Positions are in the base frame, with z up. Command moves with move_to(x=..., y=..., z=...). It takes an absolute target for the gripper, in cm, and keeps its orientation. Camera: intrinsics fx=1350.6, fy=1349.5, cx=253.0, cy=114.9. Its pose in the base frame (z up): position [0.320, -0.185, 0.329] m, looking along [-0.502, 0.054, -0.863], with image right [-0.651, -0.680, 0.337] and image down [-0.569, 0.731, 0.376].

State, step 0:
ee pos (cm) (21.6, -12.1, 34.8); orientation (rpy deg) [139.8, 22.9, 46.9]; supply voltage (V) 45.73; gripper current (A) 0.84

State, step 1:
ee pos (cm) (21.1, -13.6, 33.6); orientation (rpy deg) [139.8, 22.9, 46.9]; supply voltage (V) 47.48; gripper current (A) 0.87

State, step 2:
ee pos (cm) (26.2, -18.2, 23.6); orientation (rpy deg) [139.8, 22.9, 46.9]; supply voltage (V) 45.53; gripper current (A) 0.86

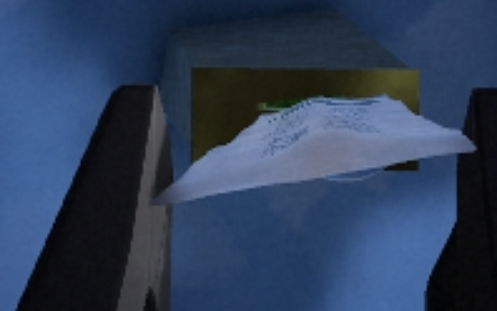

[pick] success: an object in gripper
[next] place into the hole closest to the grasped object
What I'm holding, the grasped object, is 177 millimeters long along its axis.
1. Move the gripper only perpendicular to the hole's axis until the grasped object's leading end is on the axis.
move_to(x=26.1, y=-18.2, z=23.6)
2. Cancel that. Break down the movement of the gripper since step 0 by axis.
(4.6, -6.1, -11.2)
